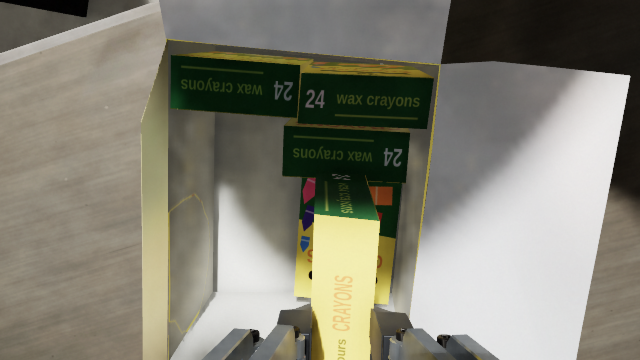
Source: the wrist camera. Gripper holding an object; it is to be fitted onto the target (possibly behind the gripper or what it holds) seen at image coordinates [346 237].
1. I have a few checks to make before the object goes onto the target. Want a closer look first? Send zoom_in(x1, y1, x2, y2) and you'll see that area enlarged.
zoom_in(200, 50, 510, 360)
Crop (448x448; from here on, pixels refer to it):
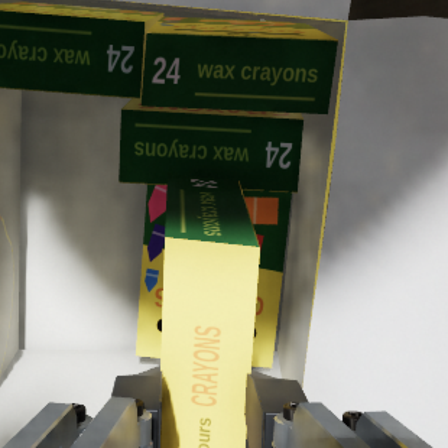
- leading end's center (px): (197, 295)
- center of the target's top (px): (211, 271)
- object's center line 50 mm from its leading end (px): (194, 362)
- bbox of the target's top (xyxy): [133, 169, 294, 367]
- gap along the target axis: 68.6 mm
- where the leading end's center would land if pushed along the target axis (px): (198, 243)
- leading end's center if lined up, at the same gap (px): (214, 330)
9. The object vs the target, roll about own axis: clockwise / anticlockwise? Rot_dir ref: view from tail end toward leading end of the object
anticlockwise
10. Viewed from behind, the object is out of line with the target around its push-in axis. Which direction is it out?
Counterclockwise
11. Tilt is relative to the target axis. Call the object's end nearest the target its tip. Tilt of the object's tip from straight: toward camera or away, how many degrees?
Toward, 3°
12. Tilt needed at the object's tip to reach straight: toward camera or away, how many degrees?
Away, 3°
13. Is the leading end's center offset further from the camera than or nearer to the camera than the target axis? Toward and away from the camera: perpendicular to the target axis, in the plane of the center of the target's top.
nearer
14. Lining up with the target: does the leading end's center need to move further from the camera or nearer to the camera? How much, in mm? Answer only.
further, 14.4 mm
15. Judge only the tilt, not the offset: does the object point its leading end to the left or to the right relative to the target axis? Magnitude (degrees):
right, 1°
